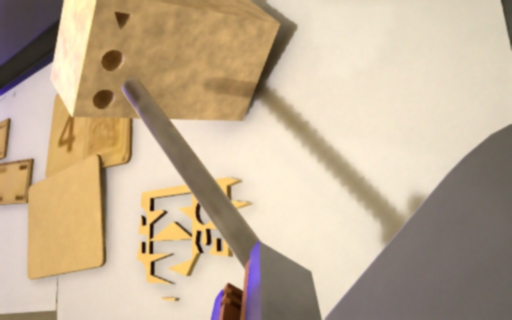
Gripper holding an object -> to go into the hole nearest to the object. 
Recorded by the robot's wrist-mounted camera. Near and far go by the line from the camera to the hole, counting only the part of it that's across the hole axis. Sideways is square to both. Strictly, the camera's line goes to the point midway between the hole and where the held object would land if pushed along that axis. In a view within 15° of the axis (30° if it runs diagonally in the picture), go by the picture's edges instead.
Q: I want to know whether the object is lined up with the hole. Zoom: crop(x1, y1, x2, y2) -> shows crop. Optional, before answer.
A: crop(80, 20, 210, 150)
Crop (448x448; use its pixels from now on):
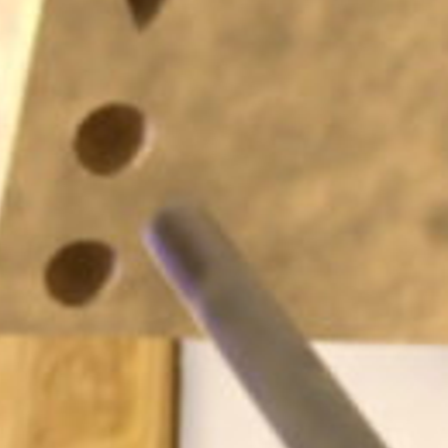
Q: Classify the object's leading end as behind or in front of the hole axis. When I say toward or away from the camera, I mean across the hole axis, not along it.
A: Behind
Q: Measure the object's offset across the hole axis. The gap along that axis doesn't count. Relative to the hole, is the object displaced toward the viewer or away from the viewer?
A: Away from the viewer
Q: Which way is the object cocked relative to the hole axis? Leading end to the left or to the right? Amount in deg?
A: Right, 1°
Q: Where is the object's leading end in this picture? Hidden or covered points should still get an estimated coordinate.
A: (178, 229)
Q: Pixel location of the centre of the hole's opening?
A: (113, 140)
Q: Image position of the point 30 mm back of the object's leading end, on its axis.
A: (289, 383)
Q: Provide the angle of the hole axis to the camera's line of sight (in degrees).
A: 33°
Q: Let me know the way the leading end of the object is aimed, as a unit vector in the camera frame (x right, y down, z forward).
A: [-0.51, -0.60, 0.62]
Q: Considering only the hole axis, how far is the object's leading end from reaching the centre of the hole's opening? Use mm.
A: 11.9 mm
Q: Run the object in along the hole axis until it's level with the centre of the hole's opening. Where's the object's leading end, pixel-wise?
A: (139, 178)
